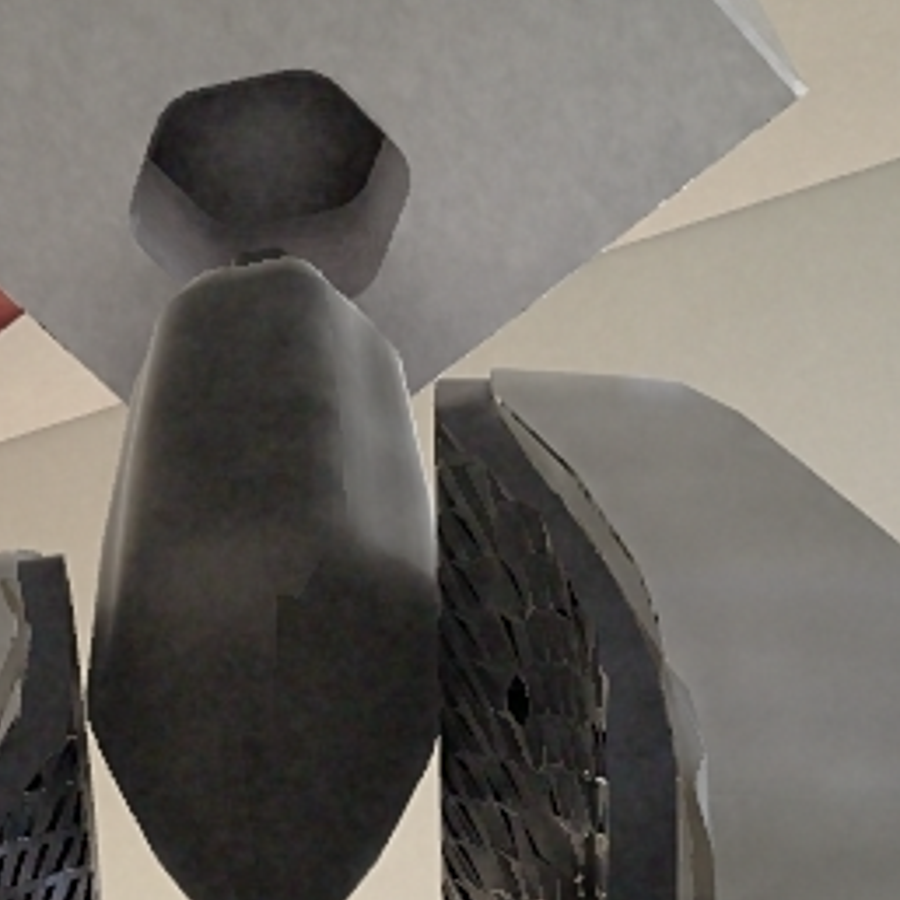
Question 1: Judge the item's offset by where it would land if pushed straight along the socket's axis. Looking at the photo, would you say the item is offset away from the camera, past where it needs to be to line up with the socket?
Yes
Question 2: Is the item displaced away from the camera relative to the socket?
Yes
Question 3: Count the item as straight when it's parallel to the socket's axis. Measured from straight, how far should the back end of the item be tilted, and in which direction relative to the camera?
5.1°, toward the camera
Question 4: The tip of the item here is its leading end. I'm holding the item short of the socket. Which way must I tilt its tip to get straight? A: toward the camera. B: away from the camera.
B
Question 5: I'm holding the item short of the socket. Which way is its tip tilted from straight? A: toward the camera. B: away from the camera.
A
